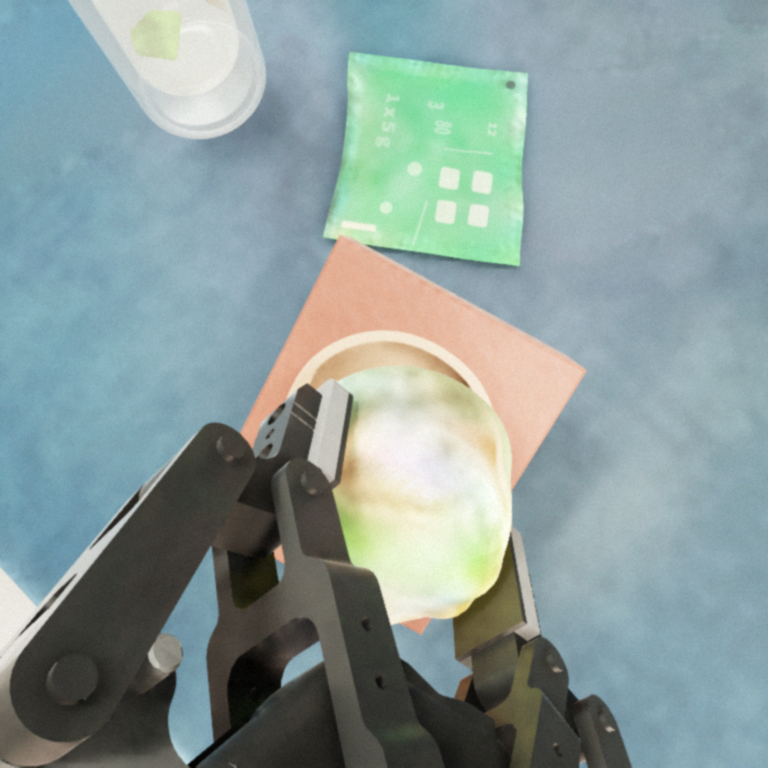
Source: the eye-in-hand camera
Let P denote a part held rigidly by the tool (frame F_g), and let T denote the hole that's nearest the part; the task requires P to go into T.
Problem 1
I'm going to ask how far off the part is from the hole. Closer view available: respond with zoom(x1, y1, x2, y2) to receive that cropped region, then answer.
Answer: zoom(180, 280, 610, 710)
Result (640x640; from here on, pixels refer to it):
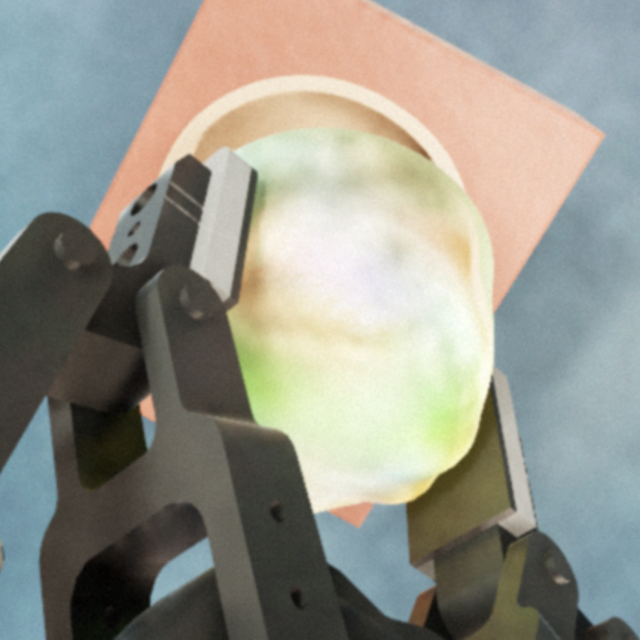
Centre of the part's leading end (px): (333, 246)
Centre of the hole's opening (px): (308, 231)
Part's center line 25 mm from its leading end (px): (324, 337)
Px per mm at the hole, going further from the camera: 4.2
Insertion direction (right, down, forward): [0.06, -0.21, 0.98]
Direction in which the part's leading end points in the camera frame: [0.09, -0.57, 0.82]
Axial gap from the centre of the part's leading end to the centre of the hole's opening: 22.2 mm
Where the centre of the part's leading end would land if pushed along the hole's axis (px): (336, 216)

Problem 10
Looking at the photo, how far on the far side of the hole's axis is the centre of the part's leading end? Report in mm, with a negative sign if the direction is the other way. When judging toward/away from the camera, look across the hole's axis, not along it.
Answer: -4.4

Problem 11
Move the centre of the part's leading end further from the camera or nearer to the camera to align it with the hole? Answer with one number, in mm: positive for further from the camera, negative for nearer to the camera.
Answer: 4.4

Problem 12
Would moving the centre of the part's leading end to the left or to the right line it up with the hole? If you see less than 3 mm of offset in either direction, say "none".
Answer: Left

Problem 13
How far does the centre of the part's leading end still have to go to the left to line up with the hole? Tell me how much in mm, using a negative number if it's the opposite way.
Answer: 5.7

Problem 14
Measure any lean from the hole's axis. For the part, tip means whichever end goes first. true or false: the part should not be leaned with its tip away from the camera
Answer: false
